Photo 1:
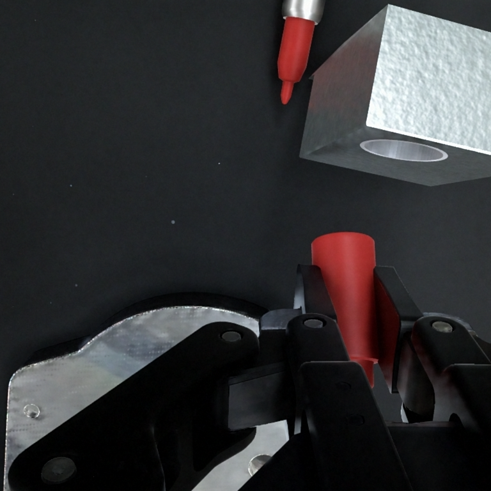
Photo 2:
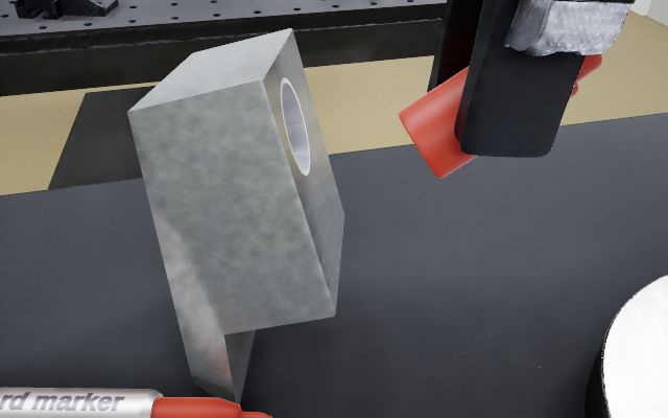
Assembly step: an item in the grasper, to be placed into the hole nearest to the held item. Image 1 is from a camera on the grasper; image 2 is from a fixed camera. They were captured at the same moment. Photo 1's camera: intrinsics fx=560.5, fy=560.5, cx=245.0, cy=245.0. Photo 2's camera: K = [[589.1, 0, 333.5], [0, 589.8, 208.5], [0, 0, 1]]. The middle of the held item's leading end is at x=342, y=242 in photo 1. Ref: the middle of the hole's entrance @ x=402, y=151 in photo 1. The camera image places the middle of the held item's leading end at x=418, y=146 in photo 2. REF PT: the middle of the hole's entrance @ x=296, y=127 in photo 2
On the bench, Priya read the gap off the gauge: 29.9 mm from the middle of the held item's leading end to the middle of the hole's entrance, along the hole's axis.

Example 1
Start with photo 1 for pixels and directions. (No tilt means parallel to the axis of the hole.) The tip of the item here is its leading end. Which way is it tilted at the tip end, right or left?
left
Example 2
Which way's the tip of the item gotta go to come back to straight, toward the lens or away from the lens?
Toward
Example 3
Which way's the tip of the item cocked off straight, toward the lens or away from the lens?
Away
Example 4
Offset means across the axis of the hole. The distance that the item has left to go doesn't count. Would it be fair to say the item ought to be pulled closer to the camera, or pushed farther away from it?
pulled
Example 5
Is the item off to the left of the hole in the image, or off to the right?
It's off to the left.
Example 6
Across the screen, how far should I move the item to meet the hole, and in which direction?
12.7 mm to the right
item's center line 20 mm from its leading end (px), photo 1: x=345, y=305
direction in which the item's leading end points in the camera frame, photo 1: [0.02, -0.94, 0.33]
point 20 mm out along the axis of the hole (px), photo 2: x=371, y=110
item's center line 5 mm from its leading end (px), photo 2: x=436, y=134
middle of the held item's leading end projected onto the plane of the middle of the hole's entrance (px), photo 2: x=300, y=171
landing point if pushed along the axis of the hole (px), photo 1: x=360, y=147
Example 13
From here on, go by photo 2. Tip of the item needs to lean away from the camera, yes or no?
No
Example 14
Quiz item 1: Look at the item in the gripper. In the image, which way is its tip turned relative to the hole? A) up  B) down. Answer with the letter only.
B
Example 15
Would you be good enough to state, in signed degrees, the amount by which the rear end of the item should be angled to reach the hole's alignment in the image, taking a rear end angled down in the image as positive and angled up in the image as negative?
+21°
